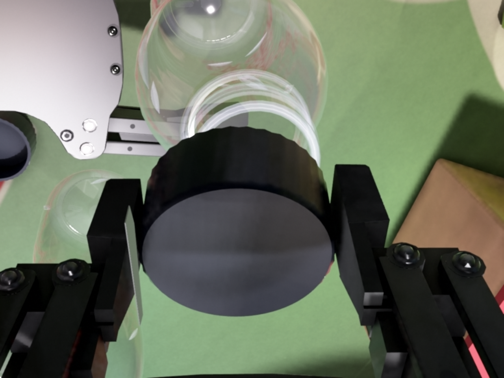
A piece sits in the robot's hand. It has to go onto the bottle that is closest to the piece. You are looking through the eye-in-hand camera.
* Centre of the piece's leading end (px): (237, 199)
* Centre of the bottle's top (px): (255, 166)
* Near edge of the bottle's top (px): (241, 104)
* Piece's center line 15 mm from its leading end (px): (237, 249)
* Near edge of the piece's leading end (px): (214, 127)
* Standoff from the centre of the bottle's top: 16.2 mm
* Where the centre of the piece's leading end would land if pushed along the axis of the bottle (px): (230, 167)
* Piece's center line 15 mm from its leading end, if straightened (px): (244, 236)
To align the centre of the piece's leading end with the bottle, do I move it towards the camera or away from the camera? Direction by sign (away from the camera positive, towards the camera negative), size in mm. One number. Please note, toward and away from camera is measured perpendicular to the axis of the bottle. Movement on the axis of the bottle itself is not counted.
+1.4
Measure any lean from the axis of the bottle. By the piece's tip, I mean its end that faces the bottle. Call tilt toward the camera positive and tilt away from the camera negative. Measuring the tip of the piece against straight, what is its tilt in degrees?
+11.6°
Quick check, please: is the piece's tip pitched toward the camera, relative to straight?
Yes
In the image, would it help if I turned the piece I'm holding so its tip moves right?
No
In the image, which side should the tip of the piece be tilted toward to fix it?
Left
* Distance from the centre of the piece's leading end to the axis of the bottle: 6.4 mm
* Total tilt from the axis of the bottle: 14.2°
